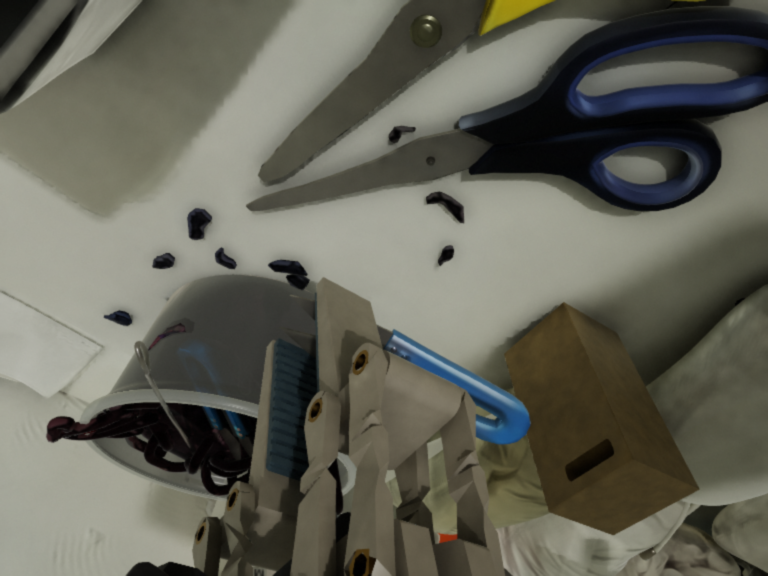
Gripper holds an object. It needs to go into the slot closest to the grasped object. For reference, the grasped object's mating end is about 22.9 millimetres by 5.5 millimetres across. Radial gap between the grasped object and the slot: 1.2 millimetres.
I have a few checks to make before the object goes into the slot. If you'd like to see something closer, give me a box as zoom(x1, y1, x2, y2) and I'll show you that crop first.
zoom(470, 350, 670, 550)
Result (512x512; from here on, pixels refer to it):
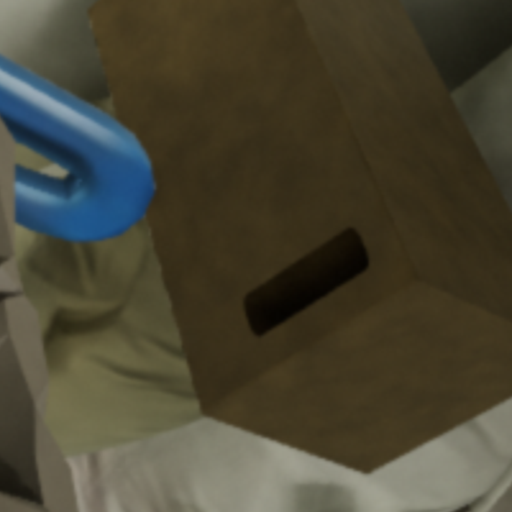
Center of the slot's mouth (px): [303, 282]
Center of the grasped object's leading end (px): [140, 210]
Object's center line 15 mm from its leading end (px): [62, 169]
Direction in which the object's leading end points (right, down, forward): [0.85, 0.47, 0.21]
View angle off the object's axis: 58.2°
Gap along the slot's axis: 34.5 mm
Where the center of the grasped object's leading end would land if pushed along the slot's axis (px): [290, 275]
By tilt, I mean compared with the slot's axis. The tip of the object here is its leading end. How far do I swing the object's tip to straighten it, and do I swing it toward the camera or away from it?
9.7°, away from the camera
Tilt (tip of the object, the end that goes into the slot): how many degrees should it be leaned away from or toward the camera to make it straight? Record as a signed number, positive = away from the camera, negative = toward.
9.7°
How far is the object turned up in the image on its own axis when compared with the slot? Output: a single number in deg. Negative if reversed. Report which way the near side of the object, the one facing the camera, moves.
+10.9
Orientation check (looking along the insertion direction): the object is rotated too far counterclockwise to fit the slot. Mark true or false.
True
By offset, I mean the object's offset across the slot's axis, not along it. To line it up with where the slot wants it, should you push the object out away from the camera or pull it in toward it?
Pull in
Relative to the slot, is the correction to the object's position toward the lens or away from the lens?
Toward the lens
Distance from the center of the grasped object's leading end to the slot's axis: 3.0 mm
